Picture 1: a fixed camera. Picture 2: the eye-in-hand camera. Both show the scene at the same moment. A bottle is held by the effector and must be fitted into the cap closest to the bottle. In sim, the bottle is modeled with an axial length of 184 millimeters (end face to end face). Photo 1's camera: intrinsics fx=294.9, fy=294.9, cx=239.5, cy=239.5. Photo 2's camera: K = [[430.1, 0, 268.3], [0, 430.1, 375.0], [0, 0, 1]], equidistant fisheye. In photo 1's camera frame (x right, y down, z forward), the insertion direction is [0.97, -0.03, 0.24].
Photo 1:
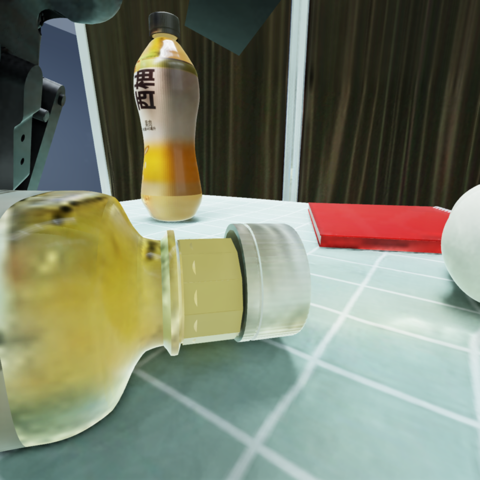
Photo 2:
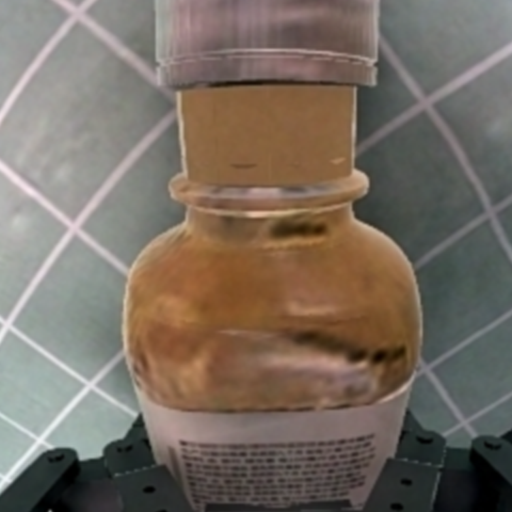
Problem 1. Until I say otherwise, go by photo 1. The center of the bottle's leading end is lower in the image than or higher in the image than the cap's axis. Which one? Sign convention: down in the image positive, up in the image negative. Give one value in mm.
+1.8

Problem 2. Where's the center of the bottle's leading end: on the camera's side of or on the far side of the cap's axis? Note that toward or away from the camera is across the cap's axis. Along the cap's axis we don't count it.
far side

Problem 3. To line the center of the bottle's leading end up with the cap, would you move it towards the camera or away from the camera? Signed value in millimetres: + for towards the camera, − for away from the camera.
+0.8

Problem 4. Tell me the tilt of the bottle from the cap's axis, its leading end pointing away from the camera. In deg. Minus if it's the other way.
+1

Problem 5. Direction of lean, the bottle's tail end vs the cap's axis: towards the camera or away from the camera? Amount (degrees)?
1° towards

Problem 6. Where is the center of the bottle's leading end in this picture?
(229, 286)

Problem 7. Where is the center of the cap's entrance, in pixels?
(232, 281)

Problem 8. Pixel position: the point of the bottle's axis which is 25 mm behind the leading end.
(157, 291)

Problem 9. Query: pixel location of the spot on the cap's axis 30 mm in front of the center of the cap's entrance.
(144, 287)

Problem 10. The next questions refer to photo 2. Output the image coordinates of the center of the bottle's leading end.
(266, 84)

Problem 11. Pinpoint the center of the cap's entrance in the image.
(266, 80)

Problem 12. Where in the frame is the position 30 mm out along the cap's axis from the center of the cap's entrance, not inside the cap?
(266, 220)

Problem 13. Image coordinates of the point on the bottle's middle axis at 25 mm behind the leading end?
(269, 200)

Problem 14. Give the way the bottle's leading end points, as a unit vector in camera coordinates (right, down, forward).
[-0.02, -0.78, -0.62]

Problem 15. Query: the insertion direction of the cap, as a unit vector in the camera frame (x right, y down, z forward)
[0.00, -0.78, -0.63]

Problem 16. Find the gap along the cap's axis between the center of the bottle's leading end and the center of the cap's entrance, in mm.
0.9

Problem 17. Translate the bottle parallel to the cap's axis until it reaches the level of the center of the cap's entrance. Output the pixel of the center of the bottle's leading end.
(266, 80)

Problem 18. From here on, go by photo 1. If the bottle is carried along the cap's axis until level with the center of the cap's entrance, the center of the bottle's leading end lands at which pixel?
(232, 286)
